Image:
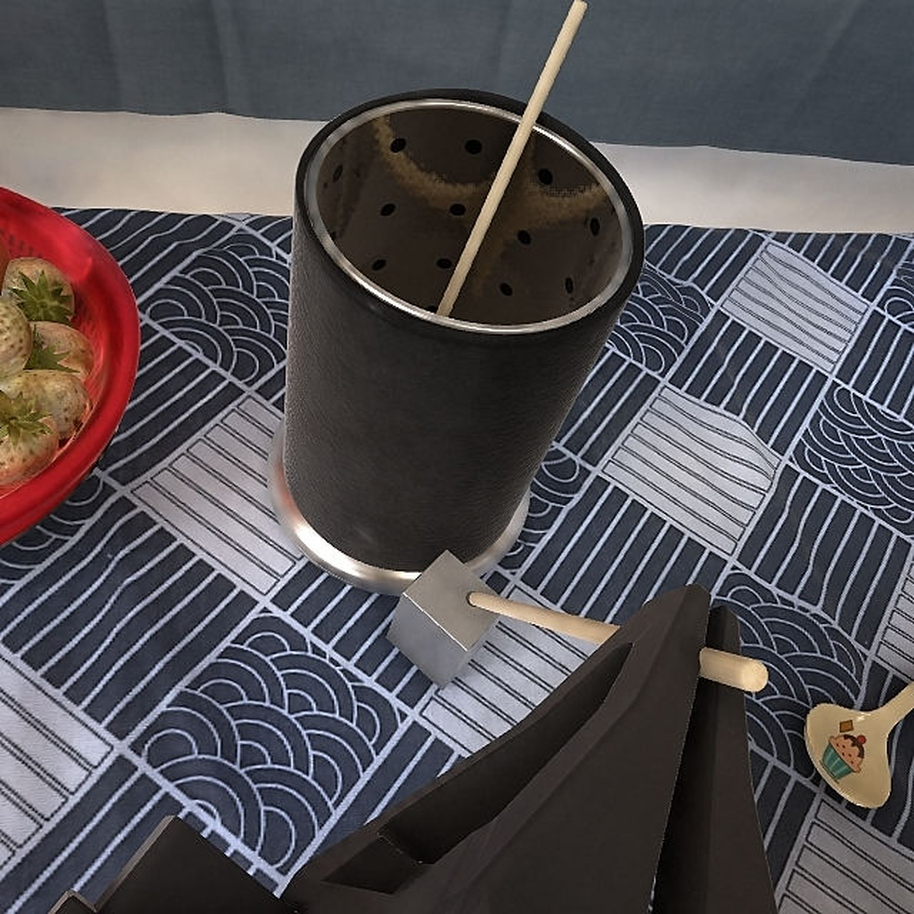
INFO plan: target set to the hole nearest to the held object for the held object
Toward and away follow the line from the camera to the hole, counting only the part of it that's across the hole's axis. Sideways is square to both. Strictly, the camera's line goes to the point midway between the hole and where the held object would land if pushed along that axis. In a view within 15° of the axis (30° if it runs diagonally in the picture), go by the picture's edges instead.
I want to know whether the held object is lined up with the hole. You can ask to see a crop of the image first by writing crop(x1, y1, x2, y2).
crop(410, 490, 560, 640)
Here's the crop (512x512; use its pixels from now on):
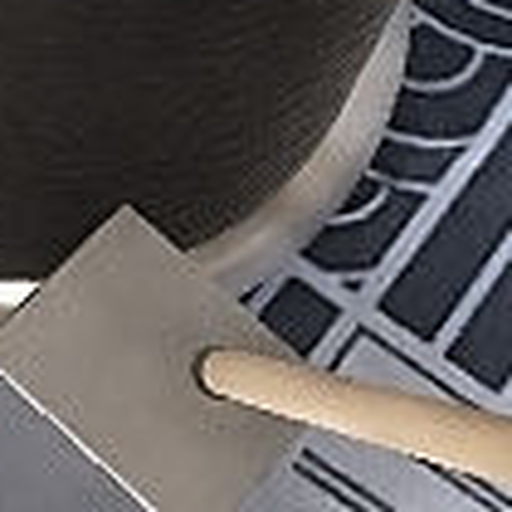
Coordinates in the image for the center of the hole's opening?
[219, 371]
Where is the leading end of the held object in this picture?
[223, 371]
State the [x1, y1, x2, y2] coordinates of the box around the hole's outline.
[190, 344, 247, 399]
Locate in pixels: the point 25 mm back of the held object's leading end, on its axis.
[272, 385]
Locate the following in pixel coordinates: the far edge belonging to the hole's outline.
[232, 348]
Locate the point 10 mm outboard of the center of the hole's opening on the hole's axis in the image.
[238, 336]
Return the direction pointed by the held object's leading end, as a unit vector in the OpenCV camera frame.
[-0.17, 0.11, 0.98]
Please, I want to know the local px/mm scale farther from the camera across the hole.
8.4
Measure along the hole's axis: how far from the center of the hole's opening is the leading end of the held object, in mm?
1 mm
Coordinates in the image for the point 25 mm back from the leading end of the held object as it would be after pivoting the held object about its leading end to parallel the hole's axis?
[275, 278]
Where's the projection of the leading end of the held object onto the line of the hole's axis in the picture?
[220, 368]
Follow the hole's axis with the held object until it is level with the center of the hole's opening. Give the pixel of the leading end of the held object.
[221, 374]
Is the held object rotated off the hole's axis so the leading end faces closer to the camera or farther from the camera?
Farther
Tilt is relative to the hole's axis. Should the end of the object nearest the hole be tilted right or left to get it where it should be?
right
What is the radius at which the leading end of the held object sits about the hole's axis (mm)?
0
